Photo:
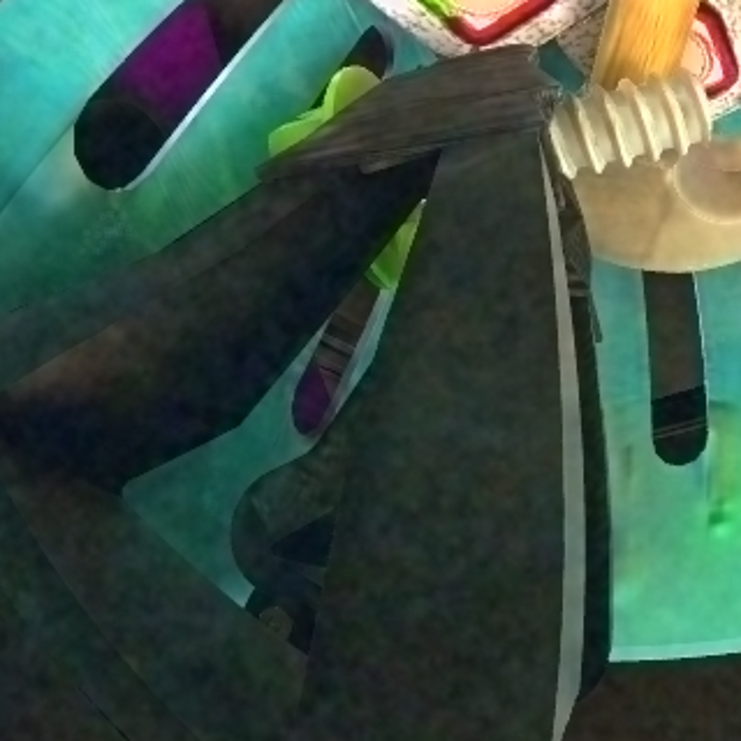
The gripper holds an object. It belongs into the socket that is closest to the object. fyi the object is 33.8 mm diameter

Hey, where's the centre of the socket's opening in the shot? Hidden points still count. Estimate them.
(120, 185)

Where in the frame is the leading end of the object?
(312, 192)

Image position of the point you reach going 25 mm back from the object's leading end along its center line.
(466, 158)

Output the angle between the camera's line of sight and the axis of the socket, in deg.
42

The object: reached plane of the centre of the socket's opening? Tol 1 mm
No

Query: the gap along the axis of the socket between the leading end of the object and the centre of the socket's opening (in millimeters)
43.5

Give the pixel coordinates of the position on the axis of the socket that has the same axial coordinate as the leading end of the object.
(305, 151)

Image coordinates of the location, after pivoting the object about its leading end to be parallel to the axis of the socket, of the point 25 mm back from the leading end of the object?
(468, 172)

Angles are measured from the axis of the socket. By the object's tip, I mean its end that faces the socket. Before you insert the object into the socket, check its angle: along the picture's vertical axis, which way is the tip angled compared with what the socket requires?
Down

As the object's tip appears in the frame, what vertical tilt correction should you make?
Tip tilted up

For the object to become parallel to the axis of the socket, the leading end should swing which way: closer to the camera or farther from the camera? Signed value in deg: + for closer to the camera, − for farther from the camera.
-1

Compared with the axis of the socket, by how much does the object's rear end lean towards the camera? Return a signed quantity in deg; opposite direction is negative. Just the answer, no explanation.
-1
